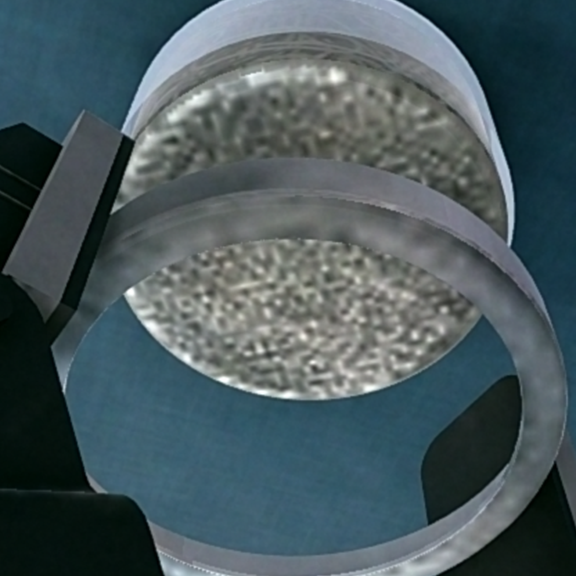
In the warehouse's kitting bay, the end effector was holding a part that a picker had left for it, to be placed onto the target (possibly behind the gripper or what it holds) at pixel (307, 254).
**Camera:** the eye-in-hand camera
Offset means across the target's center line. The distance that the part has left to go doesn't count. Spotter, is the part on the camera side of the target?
No
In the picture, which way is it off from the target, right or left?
left
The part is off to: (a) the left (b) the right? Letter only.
a
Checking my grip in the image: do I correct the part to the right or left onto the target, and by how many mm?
Right, 1.0 mm
